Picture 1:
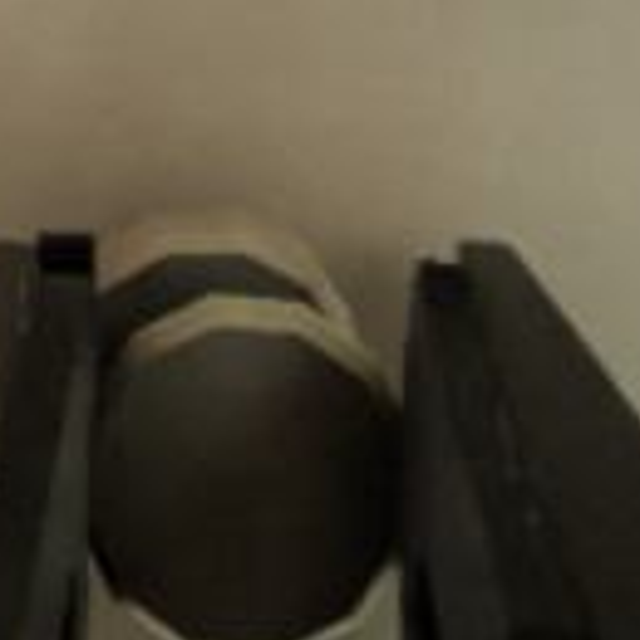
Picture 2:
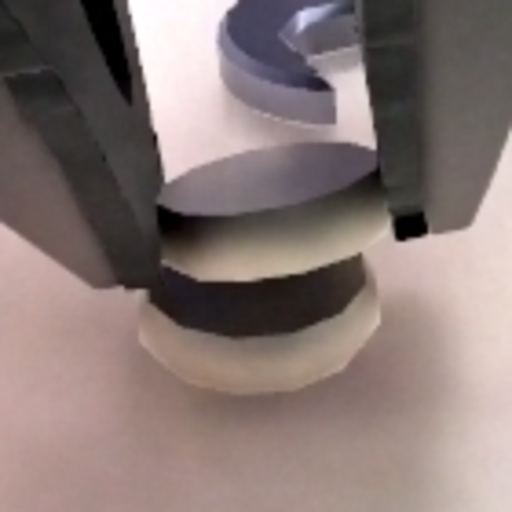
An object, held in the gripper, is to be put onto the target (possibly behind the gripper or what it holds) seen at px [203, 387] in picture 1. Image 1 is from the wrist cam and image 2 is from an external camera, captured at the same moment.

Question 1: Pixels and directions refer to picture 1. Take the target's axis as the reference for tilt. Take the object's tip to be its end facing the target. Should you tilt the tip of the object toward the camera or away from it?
toward
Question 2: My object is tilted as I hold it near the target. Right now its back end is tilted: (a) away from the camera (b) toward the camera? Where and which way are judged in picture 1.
b
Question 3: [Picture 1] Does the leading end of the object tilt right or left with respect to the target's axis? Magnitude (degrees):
right, 3 degrees
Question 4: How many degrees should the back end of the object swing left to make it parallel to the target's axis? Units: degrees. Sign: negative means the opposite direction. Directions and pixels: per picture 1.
-3
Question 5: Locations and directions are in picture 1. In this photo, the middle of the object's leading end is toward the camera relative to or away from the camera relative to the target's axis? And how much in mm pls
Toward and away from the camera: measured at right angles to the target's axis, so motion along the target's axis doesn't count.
away, 2.1 mm
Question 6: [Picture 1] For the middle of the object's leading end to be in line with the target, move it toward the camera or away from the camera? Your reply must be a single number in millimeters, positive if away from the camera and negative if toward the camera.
-2.1
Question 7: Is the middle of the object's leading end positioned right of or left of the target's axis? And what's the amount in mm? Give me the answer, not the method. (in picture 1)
right, 1.2 mm
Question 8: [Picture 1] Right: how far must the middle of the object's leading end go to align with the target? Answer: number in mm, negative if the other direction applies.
-1.2
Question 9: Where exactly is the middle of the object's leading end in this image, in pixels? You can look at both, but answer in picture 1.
(244, 459)
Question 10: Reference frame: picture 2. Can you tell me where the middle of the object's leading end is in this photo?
(280, 242)
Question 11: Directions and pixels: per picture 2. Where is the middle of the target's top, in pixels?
(256, 276)
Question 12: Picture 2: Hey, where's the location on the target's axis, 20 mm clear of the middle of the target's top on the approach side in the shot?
(238, 5)
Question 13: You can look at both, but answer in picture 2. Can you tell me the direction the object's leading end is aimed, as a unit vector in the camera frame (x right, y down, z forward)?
[0.16, 0.94, 0.30]
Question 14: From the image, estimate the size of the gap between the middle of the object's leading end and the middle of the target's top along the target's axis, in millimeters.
3.6 mm
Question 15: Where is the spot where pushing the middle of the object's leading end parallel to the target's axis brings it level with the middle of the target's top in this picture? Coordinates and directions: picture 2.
(283, 289)
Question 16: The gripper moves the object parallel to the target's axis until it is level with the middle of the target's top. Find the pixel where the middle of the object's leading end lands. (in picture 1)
(235, 420)
